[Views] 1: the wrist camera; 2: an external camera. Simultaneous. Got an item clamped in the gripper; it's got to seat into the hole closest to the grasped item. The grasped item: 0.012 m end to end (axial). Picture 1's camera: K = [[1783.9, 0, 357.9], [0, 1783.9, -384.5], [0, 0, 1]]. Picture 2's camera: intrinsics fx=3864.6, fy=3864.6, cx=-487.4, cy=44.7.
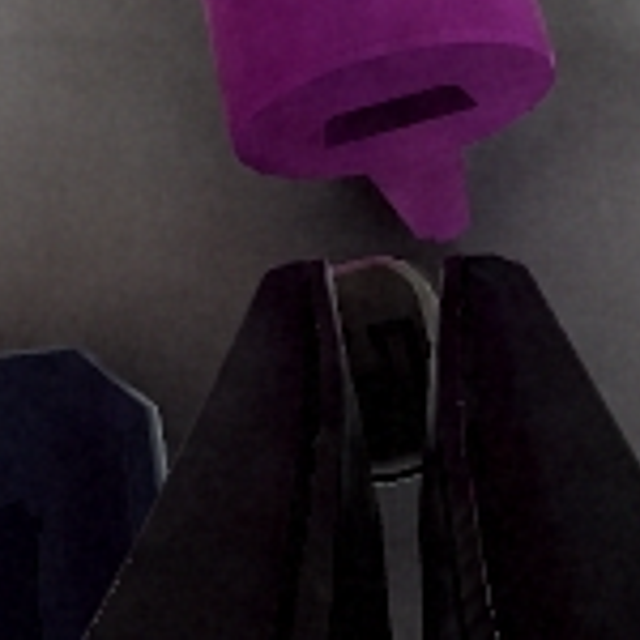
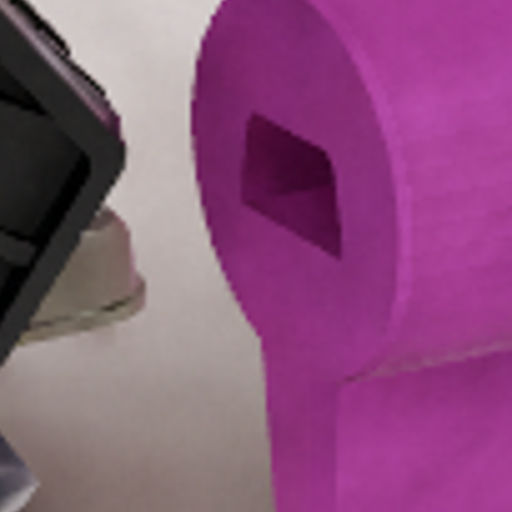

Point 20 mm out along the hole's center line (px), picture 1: (488, 488)
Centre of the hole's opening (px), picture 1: (396, 114)
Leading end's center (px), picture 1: (355, 255)
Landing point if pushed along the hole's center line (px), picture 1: (332, 150)
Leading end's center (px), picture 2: (128, 239)
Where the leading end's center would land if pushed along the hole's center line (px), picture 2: (245, 216)
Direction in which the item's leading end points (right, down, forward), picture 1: [-0.22, -0.81, 0.54]
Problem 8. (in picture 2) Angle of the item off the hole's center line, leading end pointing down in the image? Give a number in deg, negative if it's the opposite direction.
-1
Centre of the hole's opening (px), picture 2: (290, 181)
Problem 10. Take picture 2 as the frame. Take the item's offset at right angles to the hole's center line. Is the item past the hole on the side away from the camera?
Yes
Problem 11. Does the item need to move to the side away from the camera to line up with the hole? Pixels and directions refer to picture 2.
No
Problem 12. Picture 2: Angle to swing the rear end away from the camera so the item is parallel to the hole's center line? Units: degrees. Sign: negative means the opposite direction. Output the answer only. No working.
-1
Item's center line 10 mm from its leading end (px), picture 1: (397, 443)
